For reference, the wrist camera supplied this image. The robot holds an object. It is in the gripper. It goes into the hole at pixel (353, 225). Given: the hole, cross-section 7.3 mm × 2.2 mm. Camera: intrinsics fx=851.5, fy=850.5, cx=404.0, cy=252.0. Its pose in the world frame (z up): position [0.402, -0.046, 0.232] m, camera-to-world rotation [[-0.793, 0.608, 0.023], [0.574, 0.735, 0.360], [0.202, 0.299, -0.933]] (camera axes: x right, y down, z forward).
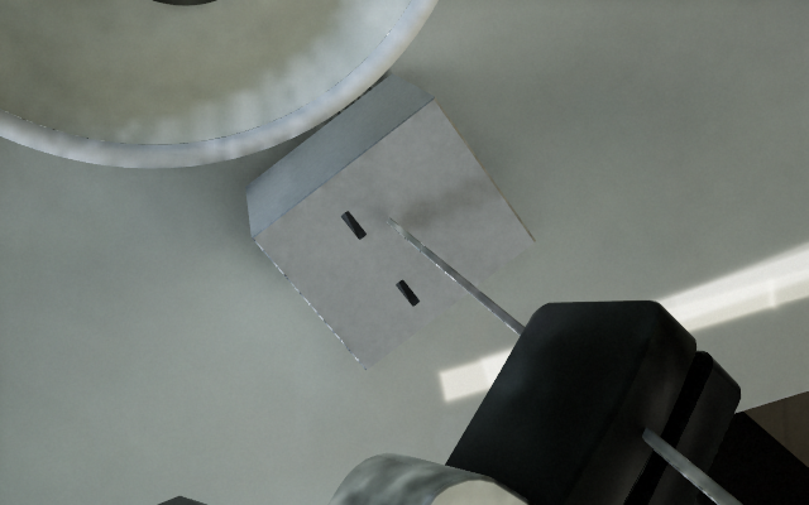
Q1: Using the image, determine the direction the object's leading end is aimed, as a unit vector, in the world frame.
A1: [0.09, 0.00, -1.00]
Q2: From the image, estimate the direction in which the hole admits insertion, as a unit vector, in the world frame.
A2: [0.00, 0.00, -1.00]
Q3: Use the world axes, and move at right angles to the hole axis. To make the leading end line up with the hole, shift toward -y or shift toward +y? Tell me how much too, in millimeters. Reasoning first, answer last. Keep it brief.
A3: Move to the right ≈ -9.2 mm, along [-0.81, 0.59, 0.00]
Move toward the bottom of the picture ≈ -0.3 mm, along [0.59, 0.81, 0.00]
y: -9.2 × 0.59 + -0.3 × 0.81 = -5.7 mm
Answer: 5.7 mm -y
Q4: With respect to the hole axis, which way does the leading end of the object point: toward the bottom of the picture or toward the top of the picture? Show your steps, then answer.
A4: Leading end at (394, 225)
50 mm back along its center line: (470, 288)
If it were straight, that would be at (451, 304)
The difference has a component of 14.7 px toward the top of the picture
At about 5.49 px/mm, that's 14.7 / 5.49 = 2.7 mm
Its rear end leans asin(2.7 / 50) = 3° that way, so its leading end points toward the bottom of the picture
Answer: Down
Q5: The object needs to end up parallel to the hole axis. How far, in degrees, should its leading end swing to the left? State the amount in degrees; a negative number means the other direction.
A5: -4
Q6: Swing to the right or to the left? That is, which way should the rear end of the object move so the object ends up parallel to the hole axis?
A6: Left
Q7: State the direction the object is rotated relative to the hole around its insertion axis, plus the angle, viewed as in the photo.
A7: counterclockwise, 10°
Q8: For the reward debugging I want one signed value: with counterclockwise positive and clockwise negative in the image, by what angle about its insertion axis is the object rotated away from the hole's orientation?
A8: 10°
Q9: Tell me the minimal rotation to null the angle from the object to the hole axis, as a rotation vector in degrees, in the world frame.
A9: [0, 5, 0]
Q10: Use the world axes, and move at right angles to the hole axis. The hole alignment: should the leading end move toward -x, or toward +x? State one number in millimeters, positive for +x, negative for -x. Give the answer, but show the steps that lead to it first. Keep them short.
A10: Move to the right ≈ -9.2 mm, along [-0.81, 0.59, 0.00]
Move toward the bottom of the picture ≈ -0.3 mm, along [0.59, 0.81, 0.00]
x: -9.2 × -0.81 + -0.3 × 0.59 = 7.3 mm
Answer: 7.3
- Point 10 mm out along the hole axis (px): (360, 238)
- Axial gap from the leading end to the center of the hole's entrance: 1.2 mm
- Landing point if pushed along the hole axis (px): (393, 224)
